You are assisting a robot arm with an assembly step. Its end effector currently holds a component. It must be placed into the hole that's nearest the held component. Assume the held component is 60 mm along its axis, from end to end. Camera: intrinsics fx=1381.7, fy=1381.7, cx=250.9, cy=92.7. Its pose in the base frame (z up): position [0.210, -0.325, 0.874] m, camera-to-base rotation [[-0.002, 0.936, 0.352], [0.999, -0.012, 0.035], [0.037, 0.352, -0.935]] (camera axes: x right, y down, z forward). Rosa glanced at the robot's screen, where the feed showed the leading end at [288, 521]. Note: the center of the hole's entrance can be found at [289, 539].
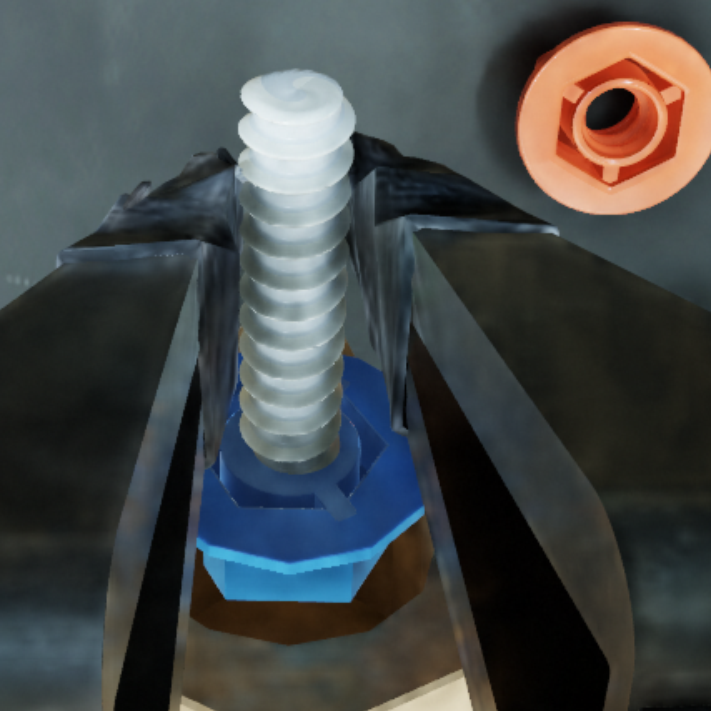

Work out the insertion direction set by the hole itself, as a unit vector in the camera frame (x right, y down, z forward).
[0.01, 0.94, 0.35]

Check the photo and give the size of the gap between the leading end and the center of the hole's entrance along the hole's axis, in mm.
3.9 mm

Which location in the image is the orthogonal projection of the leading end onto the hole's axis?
[289, 512]

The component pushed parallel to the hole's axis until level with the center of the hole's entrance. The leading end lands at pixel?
[288, 547]

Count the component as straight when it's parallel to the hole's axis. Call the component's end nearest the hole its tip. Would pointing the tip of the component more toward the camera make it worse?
No

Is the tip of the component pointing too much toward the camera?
No

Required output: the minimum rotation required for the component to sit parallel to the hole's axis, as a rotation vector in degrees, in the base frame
[0, -10, 0]

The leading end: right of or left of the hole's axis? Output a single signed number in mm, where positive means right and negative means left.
-0.2

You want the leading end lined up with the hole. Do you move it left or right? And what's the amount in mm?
right, 0.2 mm

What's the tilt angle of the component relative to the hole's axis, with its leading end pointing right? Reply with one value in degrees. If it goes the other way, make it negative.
-1

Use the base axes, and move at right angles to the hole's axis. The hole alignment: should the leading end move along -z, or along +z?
-z

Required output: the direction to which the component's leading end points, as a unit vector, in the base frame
[0.98, 0.01, -0.18]

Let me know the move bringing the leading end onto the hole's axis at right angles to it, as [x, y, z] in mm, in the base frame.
[0.0, 0.3, -1.6]

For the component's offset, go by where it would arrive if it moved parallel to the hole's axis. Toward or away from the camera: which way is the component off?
Toward the camera

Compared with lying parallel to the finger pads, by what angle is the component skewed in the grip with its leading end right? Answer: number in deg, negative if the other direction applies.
-1
